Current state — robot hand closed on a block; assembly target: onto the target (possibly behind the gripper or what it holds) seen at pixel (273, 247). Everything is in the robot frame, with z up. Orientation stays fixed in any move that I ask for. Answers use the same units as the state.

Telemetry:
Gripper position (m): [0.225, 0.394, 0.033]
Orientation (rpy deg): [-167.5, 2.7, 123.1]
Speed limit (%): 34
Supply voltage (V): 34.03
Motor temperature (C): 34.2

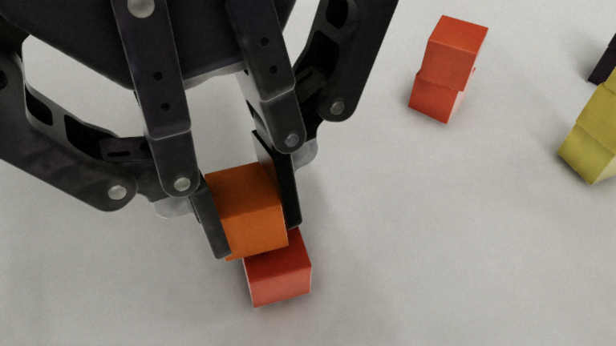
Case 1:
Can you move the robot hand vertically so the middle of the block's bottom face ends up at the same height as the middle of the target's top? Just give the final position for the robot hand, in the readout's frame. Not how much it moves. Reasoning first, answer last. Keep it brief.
Now at [0.225, 0.394, 0.033]
Move by [0.000, 0.000, -0.003]
x: 0.225 + 0.000 = 0.225
y: 0.394 + 0.000 = 0.394
z: 0.033 - 0.003 = 0.030
So: [0.225, 0.394, 0.030]
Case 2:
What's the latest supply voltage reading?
34.03 V
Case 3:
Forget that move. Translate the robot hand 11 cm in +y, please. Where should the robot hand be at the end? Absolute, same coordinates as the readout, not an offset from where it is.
[0.225, 0.504, 0.033]
